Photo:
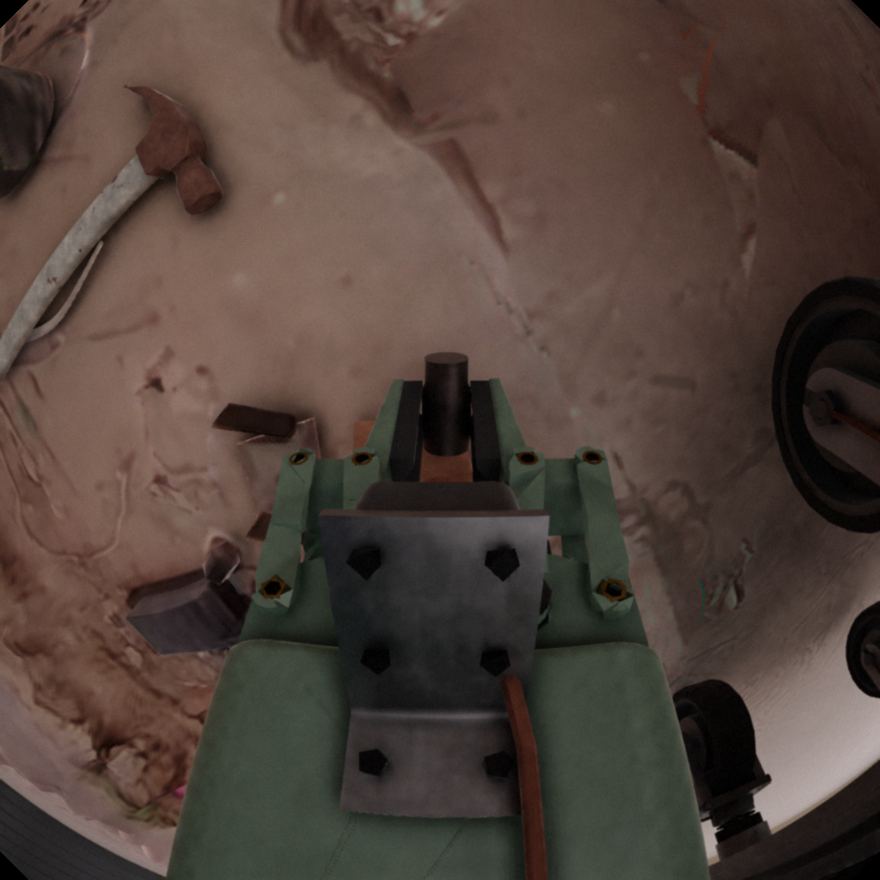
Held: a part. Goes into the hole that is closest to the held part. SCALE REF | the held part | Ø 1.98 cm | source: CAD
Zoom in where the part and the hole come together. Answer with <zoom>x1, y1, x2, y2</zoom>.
<zoom>320, 300, 600, 580</zoom>
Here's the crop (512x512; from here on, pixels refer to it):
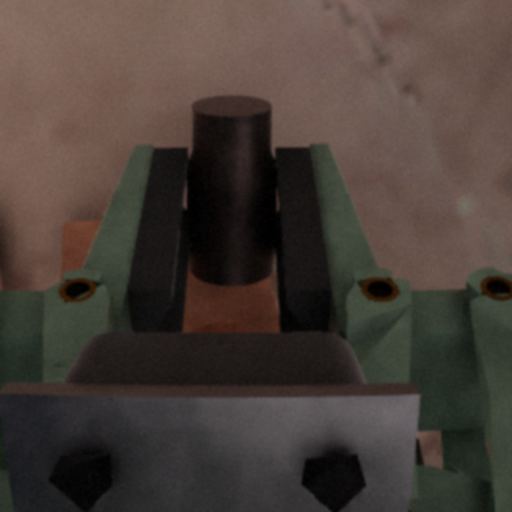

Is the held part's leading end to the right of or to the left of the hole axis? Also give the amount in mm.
2.1 mm right

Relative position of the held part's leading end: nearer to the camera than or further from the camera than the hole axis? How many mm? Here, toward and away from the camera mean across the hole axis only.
1.8 mm nearer

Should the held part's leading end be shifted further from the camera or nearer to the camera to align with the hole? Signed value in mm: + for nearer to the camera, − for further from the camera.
-1.8

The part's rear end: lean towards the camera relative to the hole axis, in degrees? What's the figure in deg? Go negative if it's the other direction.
-11

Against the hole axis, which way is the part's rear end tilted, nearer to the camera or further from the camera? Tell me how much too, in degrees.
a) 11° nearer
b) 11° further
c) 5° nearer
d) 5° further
b

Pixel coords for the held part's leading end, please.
(231, 265)

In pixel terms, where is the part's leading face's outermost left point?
(188, 265)

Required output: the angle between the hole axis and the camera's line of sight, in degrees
45

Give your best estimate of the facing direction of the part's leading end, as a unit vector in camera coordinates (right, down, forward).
[0.01, 0.89, 0.45]

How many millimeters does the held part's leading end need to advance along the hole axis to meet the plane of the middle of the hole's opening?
29.5 mm

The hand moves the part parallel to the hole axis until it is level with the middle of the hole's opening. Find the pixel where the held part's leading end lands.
(229, 355)

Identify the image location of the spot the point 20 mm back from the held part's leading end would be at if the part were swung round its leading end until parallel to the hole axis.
(233, 192)
